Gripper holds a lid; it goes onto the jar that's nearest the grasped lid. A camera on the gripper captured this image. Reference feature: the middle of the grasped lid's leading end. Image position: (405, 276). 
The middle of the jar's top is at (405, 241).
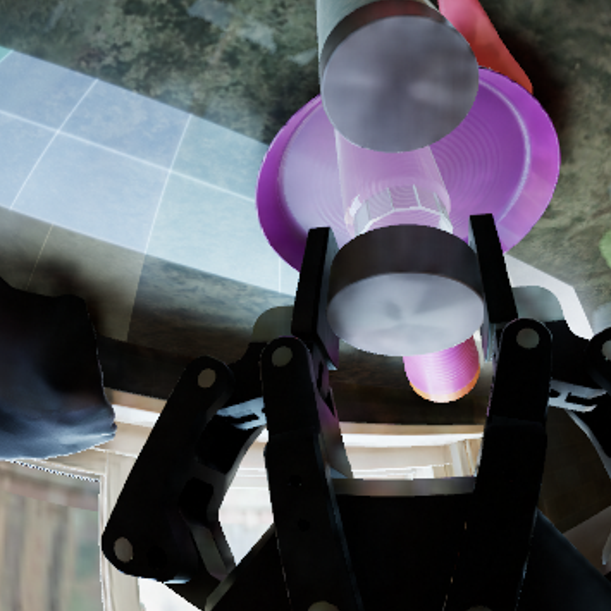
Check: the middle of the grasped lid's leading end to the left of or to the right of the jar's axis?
Left
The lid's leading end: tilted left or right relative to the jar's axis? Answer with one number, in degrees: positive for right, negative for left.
+8
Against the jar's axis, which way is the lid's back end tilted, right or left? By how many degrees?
Left, 8 degrees
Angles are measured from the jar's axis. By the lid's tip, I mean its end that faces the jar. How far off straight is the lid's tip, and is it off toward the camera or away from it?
4°, away from the camera
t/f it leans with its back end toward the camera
true
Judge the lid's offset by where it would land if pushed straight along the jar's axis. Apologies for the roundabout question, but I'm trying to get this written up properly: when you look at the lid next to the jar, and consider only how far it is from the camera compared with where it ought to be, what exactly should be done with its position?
Move it farther from the camera
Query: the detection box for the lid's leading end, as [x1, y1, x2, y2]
[330, 223, 479, 316]
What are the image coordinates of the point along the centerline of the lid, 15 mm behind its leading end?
(406, 321)
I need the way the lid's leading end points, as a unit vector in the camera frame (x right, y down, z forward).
[0.01, -0.76, 0.64]
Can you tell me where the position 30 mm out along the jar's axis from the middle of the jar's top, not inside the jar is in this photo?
(421, 310)
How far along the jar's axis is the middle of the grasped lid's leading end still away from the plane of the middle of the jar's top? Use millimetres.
29.4 mm
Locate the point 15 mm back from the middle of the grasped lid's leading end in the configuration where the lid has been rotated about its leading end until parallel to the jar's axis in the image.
(415, 322)
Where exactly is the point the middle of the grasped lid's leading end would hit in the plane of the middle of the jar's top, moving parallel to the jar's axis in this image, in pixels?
(388, 204)
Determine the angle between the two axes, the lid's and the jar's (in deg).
9 degrees
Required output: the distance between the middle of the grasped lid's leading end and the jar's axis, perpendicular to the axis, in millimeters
21.3 mm
